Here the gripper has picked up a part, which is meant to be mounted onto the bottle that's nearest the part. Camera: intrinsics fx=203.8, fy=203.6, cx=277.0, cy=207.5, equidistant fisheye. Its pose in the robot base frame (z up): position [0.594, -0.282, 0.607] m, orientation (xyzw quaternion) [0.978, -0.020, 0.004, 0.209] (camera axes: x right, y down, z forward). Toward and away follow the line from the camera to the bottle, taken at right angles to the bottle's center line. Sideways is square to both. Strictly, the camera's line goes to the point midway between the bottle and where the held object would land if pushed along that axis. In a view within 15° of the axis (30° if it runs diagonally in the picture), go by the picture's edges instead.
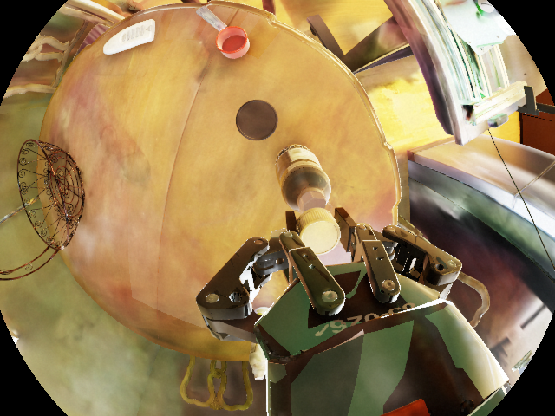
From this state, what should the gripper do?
Move the part 6 mm to the right and 8 mm nearer to the camera. Then slide it straight on.
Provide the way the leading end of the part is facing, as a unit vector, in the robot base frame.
[-0.01, -0.02, -1.00]
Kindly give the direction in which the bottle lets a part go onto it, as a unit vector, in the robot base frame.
[0.00, 0.00, -1.00]
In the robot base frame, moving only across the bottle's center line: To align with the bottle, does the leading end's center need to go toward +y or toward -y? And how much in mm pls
9 mm +y
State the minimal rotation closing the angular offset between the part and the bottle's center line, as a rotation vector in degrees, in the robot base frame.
[1, -1, 0]
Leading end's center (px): [315, 226]
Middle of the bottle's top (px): [316, 211]
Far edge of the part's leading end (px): [321, 241]
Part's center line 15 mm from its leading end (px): [319, 235]
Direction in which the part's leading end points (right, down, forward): [-0.03, -0.39, 0.92]
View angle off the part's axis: 30.7°
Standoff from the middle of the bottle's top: 8 mm
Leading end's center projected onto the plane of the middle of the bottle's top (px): [313, 221]
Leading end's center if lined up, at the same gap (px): [318, 216]
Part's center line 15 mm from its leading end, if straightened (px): [318, 235]
